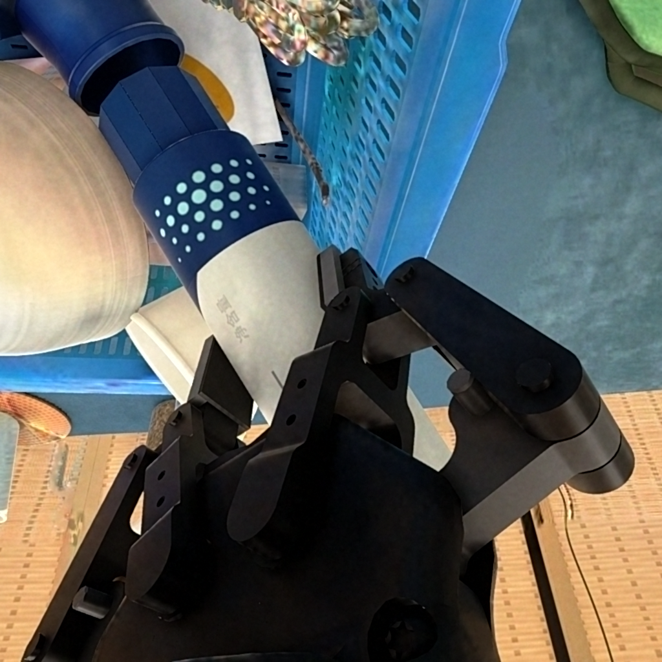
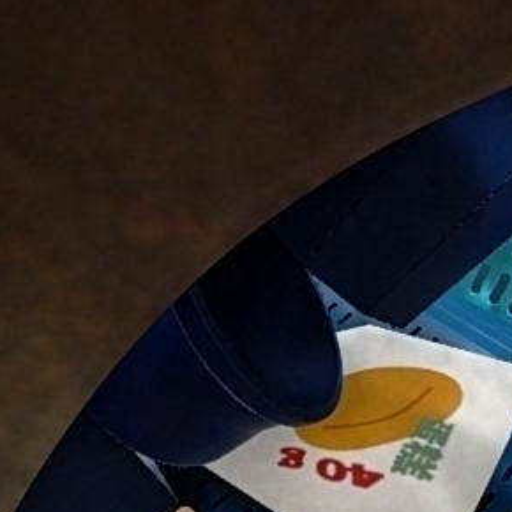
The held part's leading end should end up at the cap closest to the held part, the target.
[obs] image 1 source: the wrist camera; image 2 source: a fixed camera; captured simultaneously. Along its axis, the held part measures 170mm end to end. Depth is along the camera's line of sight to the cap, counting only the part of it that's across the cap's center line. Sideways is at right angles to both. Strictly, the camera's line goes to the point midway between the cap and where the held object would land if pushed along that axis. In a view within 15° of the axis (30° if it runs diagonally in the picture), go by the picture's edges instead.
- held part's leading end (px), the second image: (330, 230)
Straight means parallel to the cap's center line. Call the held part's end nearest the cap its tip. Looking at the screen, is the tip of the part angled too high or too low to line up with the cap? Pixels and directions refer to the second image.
Too low
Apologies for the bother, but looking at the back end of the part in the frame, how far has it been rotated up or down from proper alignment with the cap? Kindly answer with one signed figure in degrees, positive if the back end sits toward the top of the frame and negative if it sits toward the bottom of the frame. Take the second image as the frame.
+17°
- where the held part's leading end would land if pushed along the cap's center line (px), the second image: (260, 273)
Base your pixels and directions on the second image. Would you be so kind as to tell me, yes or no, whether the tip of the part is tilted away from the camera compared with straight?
Yes
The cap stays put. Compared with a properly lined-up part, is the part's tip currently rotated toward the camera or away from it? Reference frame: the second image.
The tip is rotated 2° away from the camera.
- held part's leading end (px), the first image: (152, 110)
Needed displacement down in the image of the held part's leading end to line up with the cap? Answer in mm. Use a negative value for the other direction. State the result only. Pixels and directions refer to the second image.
6
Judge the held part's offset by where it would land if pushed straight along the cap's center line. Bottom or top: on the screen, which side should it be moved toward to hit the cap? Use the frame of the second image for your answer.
bottom
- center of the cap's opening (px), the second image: (279, 303)
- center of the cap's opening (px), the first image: (132, 78)
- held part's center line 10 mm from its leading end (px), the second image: (373, 178)
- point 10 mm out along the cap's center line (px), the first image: (148, 102)
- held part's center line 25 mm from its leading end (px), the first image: (186, 164)
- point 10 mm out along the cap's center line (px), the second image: (322, 279)
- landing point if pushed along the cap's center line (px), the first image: (126, 73)
